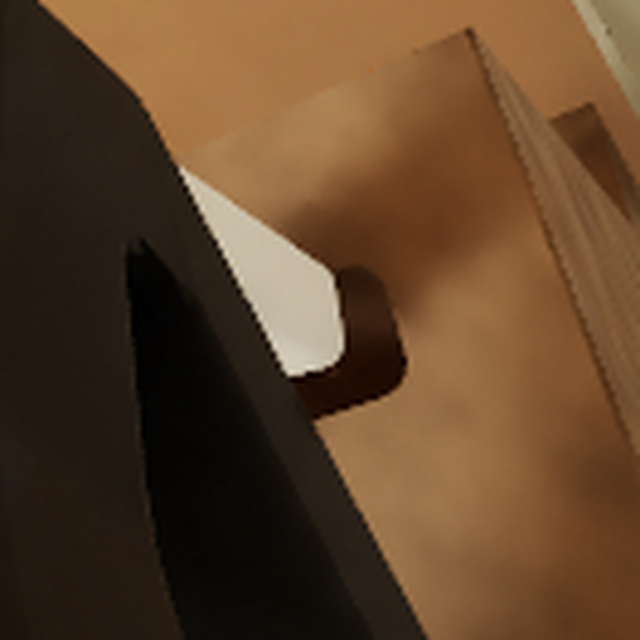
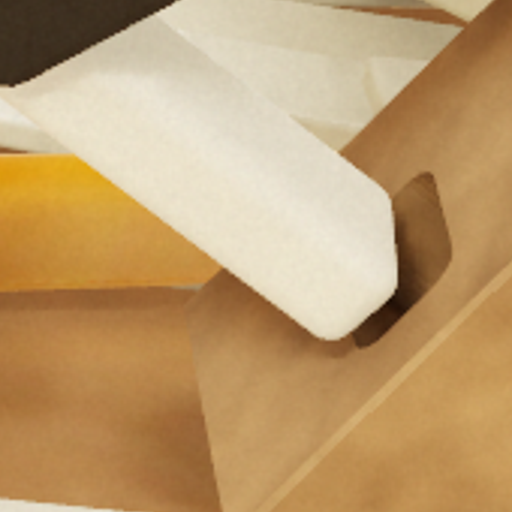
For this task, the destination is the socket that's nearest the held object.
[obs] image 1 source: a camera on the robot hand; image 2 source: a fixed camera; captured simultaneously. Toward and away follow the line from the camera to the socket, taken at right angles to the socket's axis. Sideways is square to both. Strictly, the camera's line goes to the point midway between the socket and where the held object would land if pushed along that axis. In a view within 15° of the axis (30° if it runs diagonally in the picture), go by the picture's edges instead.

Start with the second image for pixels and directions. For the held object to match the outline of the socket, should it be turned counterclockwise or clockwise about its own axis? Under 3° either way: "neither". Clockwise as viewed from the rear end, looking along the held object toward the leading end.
Counterclockwise
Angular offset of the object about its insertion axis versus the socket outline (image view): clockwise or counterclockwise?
clockwise
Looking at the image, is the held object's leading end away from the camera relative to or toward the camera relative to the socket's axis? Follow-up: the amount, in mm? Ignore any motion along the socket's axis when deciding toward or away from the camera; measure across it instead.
Toward, 0.9 mm
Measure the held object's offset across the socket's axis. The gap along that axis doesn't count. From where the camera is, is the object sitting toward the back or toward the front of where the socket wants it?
front
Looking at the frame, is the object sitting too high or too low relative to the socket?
Too low
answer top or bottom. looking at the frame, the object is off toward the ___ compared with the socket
bottom
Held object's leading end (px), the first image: (269, 334)
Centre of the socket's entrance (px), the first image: (303, 352)
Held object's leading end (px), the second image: (367, 275)
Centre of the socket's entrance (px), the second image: (394, 259)
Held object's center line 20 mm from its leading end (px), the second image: (149, 109)
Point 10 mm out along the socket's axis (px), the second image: (286, 177)
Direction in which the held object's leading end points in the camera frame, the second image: [0.69, 0.58, 0.44]
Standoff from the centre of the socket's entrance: 1.4 mm
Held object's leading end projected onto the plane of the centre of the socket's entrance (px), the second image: (382, 286)
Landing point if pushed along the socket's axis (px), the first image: (278, 339)
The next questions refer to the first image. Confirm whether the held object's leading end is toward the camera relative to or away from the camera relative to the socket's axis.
Away
